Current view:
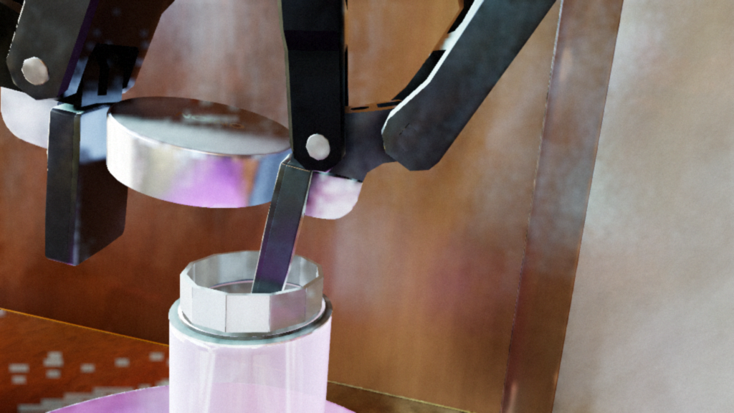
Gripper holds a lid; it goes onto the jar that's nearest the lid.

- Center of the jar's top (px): (255, 269)
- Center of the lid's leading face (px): (205, 168)
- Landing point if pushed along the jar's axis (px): (204, 267)

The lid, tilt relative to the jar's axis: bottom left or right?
Left

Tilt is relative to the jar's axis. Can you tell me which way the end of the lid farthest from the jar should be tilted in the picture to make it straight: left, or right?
Left

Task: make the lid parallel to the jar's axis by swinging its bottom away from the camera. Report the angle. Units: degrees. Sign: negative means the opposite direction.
-17

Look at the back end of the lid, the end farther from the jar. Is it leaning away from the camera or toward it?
Toward it
